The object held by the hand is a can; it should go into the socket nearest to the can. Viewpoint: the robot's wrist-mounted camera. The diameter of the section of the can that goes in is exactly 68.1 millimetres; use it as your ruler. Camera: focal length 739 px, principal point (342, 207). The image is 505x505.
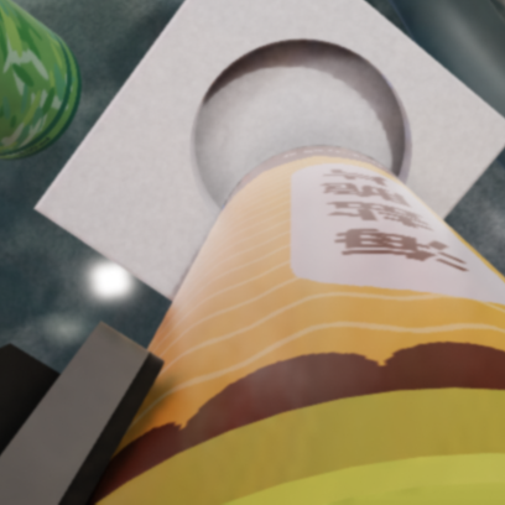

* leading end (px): (320, 249)
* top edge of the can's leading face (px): (318, 144)
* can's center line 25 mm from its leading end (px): (323, 269)
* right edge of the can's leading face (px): (424, 247)
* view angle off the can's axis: 13 degrees
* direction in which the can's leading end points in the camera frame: [-0.07, -0.17, 0.98]
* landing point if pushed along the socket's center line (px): (319, 244)
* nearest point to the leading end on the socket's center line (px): (302, 155)
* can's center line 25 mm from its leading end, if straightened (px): (324, 277)
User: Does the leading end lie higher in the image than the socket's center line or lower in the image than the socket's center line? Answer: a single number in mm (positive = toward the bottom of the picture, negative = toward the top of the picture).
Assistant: 31
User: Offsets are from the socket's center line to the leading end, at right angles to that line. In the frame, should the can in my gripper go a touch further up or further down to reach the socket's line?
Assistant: up
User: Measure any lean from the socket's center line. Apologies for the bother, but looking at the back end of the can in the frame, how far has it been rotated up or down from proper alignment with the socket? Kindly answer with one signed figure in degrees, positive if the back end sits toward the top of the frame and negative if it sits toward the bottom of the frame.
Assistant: +6°
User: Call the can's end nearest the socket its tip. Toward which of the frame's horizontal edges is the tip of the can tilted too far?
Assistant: Toward the bottom edge
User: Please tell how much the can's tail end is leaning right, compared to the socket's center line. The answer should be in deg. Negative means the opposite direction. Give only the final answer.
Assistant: -1
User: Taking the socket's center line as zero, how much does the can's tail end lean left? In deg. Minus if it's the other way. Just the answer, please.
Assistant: 1
